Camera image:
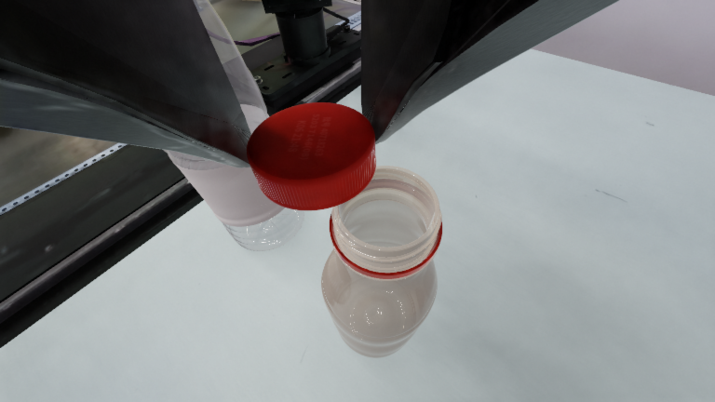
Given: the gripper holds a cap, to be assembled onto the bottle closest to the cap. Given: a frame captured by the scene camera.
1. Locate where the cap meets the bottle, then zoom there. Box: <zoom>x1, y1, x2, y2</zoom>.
<zoom>190, 0, 570, 380</zoom>
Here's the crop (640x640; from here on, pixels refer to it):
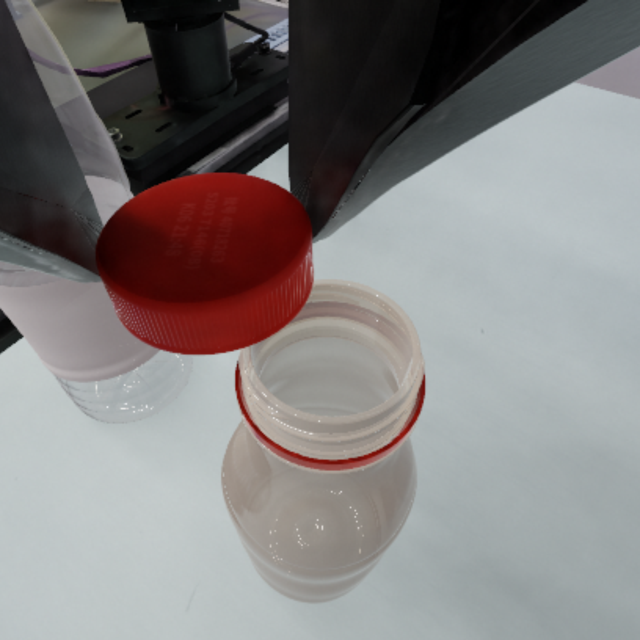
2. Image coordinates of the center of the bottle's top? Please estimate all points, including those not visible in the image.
x=330, y=342
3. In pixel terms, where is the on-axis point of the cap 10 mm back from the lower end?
x=204, y=236
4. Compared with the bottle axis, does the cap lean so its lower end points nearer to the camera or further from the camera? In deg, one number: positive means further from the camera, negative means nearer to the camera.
-3.7
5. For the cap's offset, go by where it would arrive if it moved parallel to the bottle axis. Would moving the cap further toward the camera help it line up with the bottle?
Yes
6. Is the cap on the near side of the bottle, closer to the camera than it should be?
No
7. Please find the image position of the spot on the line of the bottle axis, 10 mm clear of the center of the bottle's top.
x=333, y=309
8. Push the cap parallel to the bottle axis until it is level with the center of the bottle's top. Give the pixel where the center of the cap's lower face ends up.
x=218, y=297
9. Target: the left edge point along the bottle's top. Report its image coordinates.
x=241, y=351
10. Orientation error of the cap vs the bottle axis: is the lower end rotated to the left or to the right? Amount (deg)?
right, 0.1 deg
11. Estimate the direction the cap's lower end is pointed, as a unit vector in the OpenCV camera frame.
[0.05, 0.64, 0.77]
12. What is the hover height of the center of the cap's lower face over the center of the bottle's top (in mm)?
6.2 mm
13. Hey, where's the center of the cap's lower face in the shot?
x=214, y=276
